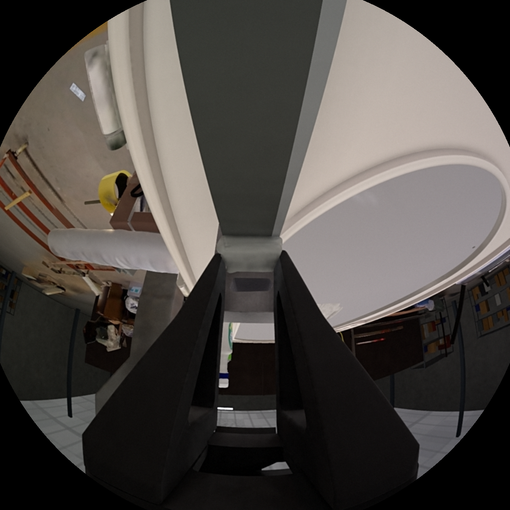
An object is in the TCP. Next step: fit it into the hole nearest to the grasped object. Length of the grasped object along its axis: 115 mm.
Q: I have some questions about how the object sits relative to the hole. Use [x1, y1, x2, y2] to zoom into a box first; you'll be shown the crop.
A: [130, 90, 440, 400]
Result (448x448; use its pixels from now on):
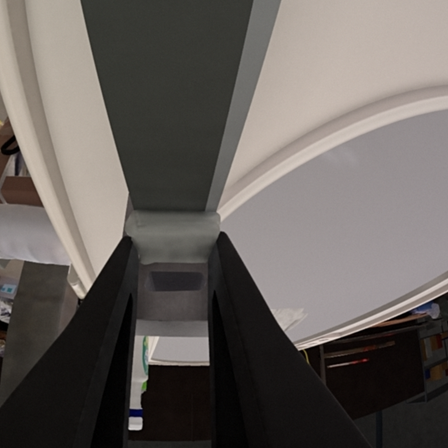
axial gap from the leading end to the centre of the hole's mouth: 23.7 mm
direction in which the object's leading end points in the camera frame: [-0.03, 0.34, 0.94]
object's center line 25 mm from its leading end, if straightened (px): (173,209)
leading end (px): (174,256)
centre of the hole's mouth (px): (175,281)
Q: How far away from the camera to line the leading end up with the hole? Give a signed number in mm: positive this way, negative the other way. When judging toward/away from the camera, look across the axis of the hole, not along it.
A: 0.3
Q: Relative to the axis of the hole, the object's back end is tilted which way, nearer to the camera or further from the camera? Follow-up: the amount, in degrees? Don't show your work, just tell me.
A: 10° nearer
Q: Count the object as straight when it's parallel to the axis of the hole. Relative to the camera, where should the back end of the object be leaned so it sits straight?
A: Away from the camera
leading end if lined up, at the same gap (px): (174,255)
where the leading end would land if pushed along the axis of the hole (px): (175,282)
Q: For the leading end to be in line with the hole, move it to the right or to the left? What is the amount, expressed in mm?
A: 0.1 mm right
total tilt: 10°
